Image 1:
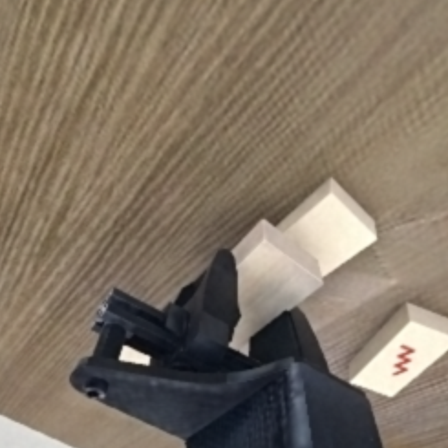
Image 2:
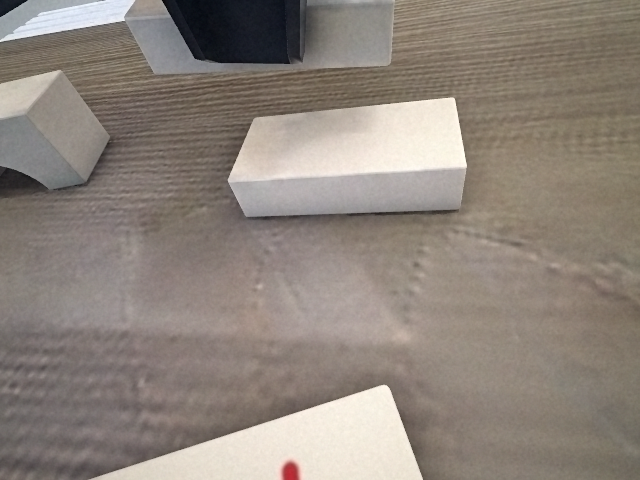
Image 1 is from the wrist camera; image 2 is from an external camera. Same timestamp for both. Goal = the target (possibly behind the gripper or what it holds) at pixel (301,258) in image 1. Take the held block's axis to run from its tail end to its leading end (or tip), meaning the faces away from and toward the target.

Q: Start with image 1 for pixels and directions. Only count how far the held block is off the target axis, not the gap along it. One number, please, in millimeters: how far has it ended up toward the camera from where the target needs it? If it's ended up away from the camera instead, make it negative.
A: -3.3 mm

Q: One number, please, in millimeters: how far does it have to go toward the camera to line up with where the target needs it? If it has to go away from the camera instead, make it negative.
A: +3.3 mm

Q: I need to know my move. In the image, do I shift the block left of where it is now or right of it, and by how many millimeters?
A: Right of it, 23.8 mm

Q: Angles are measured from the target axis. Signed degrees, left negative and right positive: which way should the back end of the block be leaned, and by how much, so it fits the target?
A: -9°

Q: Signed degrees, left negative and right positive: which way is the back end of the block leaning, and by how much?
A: +9°

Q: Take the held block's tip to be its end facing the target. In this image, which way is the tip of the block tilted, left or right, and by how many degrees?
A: Left, 9 degrees
